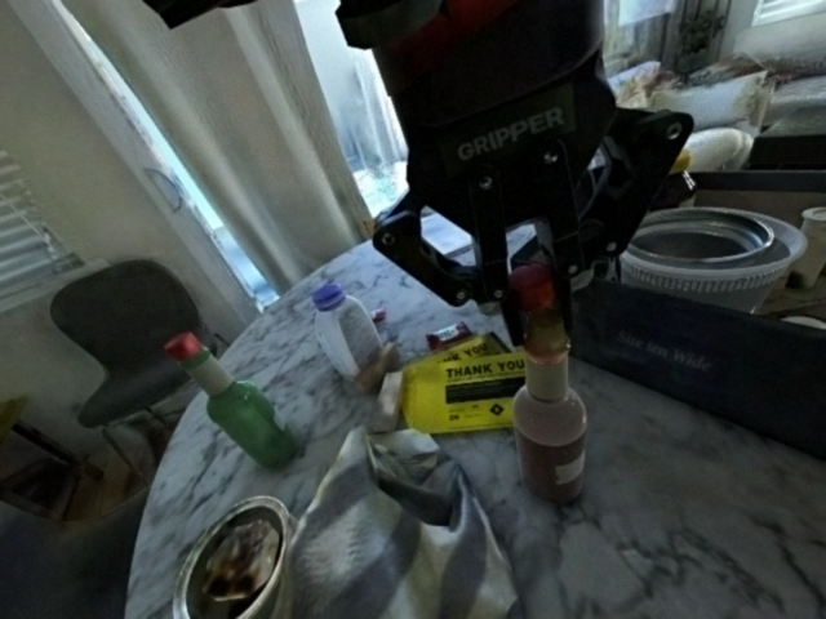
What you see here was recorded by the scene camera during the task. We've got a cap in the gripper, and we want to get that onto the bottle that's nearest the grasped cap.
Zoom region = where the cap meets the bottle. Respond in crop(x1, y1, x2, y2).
crop(480, 230, 610, 360)
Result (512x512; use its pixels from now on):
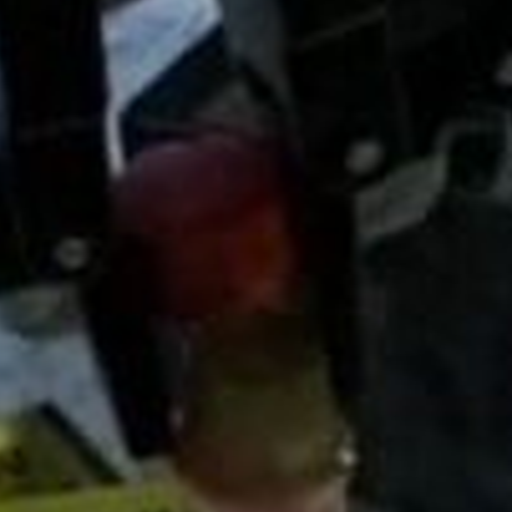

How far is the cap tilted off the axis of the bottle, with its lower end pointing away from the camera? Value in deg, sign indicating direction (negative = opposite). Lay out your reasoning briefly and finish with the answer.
Lower end at [203, 268]
10 mm back along its center line: [192, 214]
If it were straight, that would be at [199, 210]
The difference has a component of 2.7 px closer to the camera
At about 3.91 px/mm, that's 2.7 / 3.91 = 0.7 mm
Its upper end leans asin(0.7 / 10) = 4° that way, so its lower end points farther from the camera
Final answer: +4

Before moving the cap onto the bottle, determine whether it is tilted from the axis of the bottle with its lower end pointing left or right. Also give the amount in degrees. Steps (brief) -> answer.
Lower end at [203, 268]
10 mm back along its center line: [192, 214]
If it were straight, that would be at [199, 210]
The difference has a component of 7.6 px left
At about 7.69 px/mm, that's 7.6 / 7.69 = 1.0 mm
Its upper end leans asin(1.0 / 10) = 6° that way, so its lower end points right
Final answer: 6° right

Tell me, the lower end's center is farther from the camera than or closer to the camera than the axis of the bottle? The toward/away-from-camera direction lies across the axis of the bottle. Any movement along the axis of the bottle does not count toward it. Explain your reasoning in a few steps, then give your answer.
Lower end at [203, 268], bottle at [252, 346]
Gap along the axis ≈ 8.9 mm
Pushed straight on, it lands at [206, 318]
Its miss has a component of 29.6 px farther from the camera
Scale that way ≈ 4.27 px/mm
Offset = 29.6 / 4.27 = 6.9 mm
Final answer: farther

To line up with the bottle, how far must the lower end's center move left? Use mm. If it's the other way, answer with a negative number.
-6.1

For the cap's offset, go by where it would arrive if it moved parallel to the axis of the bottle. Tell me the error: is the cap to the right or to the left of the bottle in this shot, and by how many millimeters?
To the left, 6.1 millimeters
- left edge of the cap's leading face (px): [118, 279]
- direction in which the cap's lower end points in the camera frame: [0.37, 0.74, 0.56]
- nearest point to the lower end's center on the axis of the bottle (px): [251, 295]
